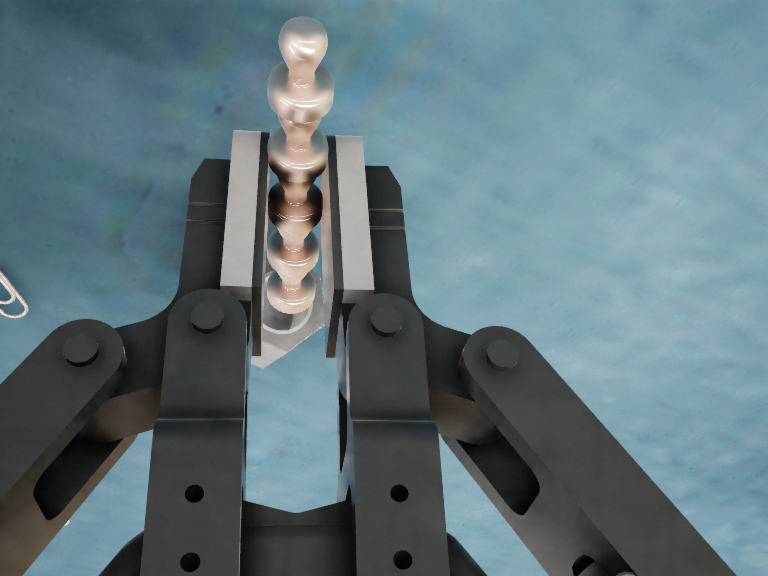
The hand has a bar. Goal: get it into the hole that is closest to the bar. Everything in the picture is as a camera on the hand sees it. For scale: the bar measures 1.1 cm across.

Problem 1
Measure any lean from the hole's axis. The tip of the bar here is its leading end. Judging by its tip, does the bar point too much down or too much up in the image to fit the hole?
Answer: down
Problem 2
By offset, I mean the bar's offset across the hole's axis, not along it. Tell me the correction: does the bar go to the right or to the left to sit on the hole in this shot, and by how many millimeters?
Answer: To the left, 1 millimeter
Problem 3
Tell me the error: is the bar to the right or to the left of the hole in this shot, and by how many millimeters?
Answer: To the right, 1 millimeter
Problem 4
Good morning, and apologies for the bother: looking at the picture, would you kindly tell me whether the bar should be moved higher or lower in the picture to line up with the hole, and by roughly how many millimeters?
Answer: Lower, by 1 mm
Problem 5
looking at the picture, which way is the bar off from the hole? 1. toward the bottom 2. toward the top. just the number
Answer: 2
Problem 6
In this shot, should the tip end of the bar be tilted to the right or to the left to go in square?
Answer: It should be tilted to the left.
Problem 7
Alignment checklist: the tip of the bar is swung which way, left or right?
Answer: right
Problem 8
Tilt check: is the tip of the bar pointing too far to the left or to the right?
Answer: right
